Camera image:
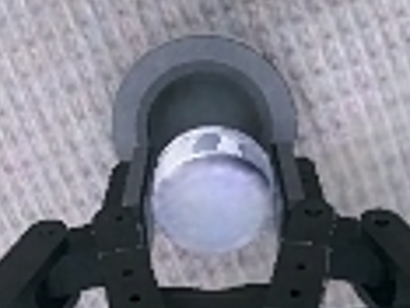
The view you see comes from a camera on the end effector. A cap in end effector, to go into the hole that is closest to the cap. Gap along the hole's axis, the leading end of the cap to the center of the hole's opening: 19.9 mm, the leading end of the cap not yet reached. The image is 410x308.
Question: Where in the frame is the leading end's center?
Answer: (214, 179)
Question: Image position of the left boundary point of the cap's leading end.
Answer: (155, 175)
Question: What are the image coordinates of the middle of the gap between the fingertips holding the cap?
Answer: (213, 176)
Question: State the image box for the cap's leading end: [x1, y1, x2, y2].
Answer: [155, 126, 272, 226]
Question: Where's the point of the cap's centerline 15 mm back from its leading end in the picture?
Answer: (213, 203)
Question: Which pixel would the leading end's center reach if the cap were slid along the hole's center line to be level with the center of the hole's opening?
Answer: (214, 162)
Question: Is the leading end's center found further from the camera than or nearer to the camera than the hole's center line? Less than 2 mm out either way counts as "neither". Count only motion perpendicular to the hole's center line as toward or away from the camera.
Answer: Further
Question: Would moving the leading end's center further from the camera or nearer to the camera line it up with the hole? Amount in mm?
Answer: Nearer, 12.5 mm
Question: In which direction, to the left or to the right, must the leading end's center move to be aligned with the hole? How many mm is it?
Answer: Left, 4.7 mm
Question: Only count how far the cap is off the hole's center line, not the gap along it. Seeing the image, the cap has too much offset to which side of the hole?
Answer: The right
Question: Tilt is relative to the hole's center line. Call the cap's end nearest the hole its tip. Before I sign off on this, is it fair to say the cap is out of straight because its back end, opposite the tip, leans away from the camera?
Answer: Yes
